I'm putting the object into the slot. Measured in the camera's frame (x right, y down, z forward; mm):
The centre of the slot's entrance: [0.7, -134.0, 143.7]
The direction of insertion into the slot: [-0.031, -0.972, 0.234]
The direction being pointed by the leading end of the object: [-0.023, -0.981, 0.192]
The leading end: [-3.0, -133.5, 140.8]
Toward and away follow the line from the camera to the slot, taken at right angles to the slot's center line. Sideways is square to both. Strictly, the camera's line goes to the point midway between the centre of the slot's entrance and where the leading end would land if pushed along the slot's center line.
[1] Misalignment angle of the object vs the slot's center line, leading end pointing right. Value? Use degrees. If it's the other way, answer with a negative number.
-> 0
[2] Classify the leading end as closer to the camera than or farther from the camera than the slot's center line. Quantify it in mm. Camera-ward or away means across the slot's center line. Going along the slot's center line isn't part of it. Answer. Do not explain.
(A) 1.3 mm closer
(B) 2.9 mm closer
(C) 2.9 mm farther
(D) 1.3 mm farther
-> B
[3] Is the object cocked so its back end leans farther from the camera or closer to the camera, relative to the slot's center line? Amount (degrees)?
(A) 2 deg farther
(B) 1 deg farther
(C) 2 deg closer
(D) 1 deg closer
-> A
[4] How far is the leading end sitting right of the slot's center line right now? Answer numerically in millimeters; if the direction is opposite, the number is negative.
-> -3.6
